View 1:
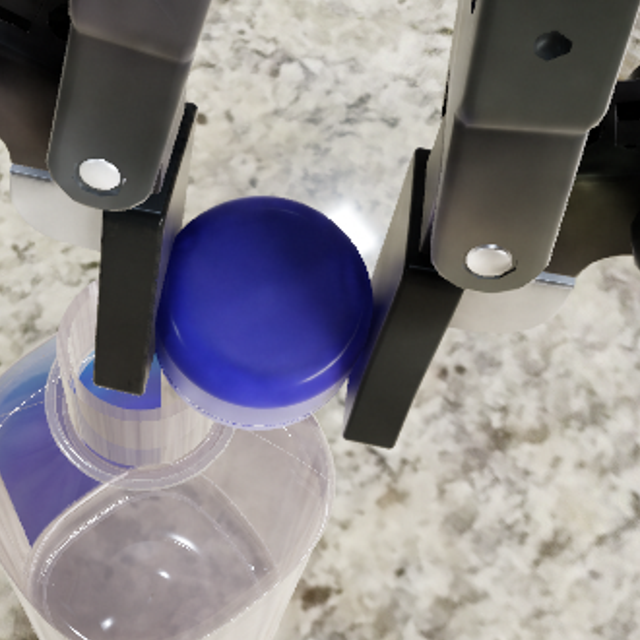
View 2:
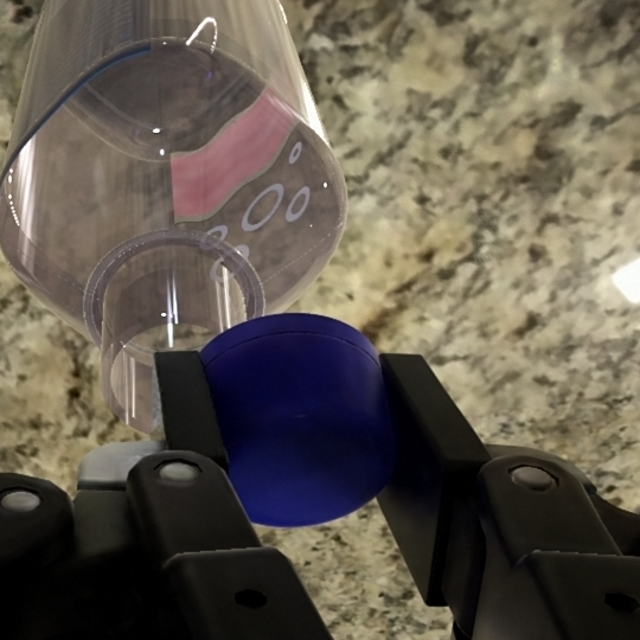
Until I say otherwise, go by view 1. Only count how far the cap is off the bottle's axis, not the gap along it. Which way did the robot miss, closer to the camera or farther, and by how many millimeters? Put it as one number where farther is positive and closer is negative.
+1 mm
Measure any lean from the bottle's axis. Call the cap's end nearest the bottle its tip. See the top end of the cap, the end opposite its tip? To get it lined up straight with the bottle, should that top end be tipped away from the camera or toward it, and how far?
Away from the camera, 13 degrees.
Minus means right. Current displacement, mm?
-17 mm
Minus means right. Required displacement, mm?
17 mm
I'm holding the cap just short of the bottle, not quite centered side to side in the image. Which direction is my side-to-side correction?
Leftward.
